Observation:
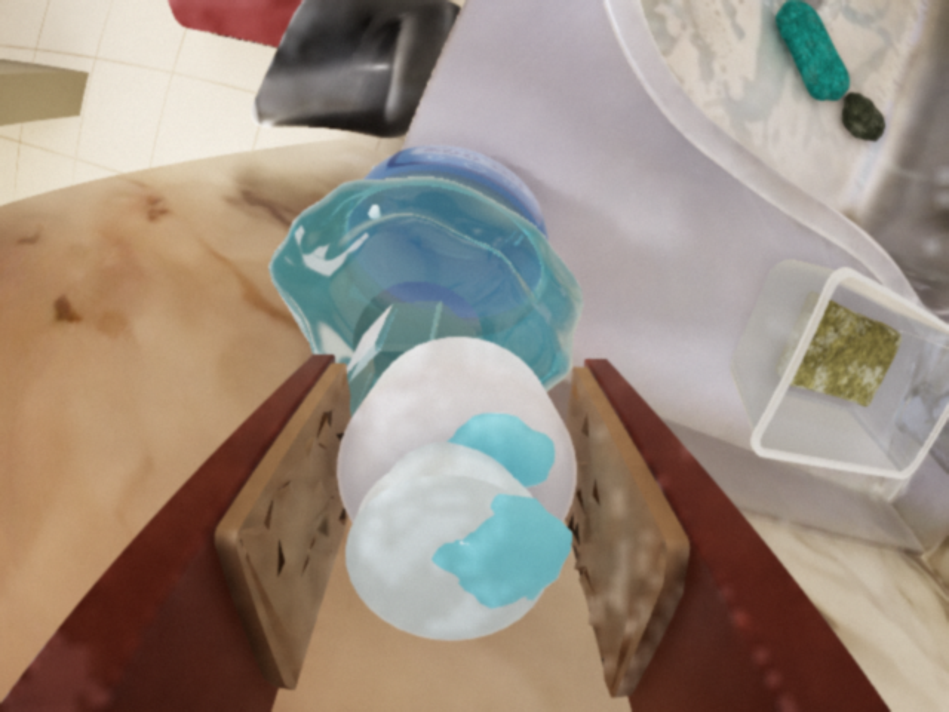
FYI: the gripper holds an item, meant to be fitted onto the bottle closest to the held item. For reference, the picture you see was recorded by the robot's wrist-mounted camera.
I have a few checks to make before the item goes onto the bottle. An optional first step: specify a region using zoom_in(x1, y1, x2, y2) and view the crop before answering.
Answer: zoom_in(250, 190, 760, 700)
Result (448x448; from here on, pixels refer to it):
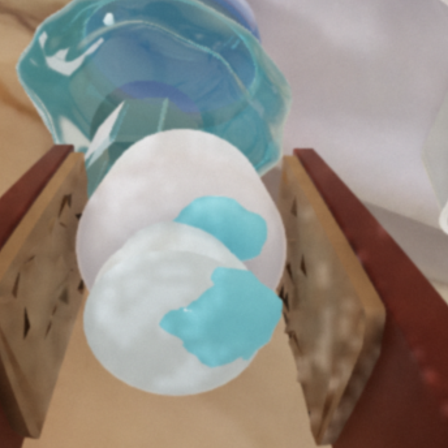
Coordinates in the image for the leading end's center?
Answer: [182, 211]
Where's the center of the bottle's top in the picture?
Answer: [139, 188]
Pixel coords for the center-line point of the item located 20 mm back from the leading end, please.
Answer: [180, 257]
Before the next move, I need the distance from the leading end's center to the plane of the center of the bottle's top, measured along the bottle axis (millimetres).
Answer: 7.0 mm
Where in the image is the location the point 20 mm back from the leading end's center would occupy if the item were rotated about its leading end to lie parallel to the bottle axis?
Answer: [178, 287]
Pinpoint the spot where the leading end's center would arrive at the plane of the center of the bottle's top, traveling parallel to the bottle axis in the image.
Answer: [184, 191]
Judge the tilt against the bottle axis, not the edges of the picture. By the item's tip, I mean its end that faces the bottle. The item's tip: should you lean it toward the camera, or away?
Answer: toward
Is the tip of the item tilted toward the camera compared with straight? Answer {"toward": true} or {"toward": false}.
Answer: {"toward": false}
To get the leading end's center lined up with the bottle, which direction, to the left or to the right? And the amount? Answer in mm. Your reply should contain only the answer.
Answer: Left, 9.0 mm
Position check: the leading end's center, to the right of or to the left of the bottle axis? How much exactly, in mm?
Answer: Right, 9.0 mm
